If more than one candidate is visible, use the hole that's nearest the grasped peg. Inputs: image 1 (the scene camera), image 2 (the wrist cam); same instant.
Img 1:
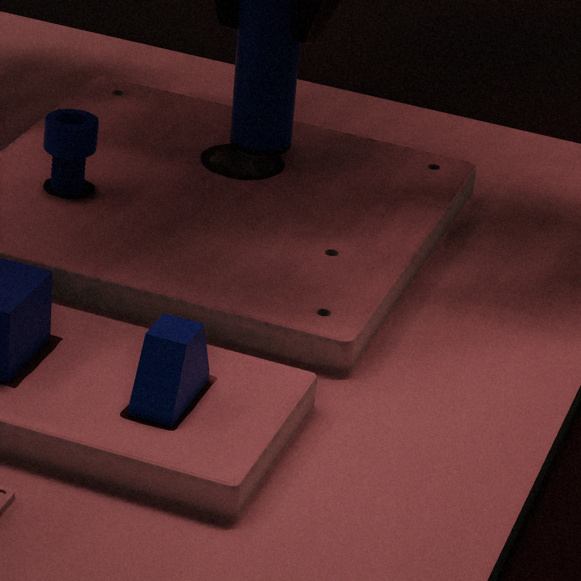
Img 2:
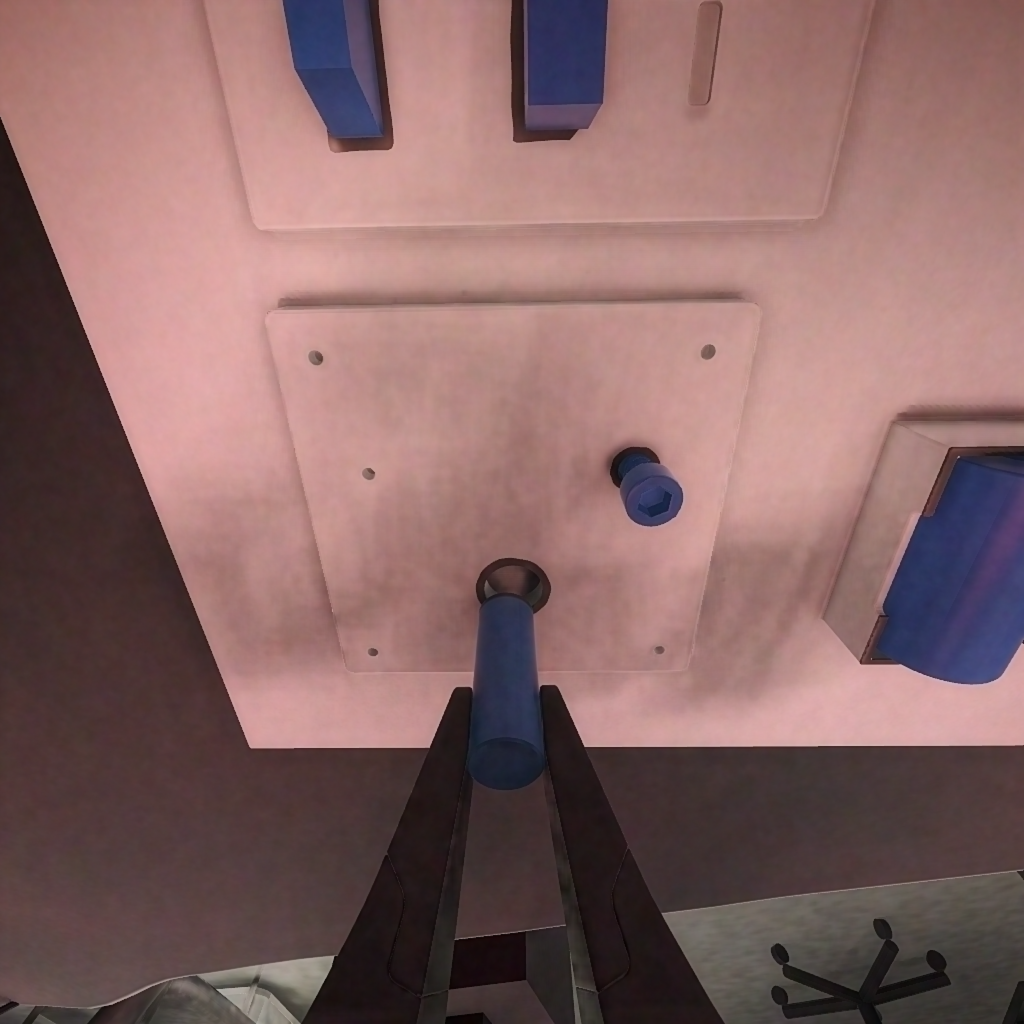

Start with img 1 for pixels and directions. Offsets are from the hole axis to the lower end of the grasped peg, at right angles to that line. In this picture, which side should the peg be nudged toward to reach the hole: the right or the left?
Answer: It should be nudged toward the left.

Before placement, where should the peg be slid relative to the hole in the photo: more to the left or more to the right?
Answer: It should be slid more to the left.

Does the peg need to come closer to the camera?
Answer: Yes.

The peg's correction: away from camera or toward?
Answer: Toward the camera.

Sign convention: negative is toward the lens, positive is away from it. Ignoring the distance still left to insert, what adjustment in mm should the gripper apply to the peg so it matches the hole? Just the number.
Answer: -6
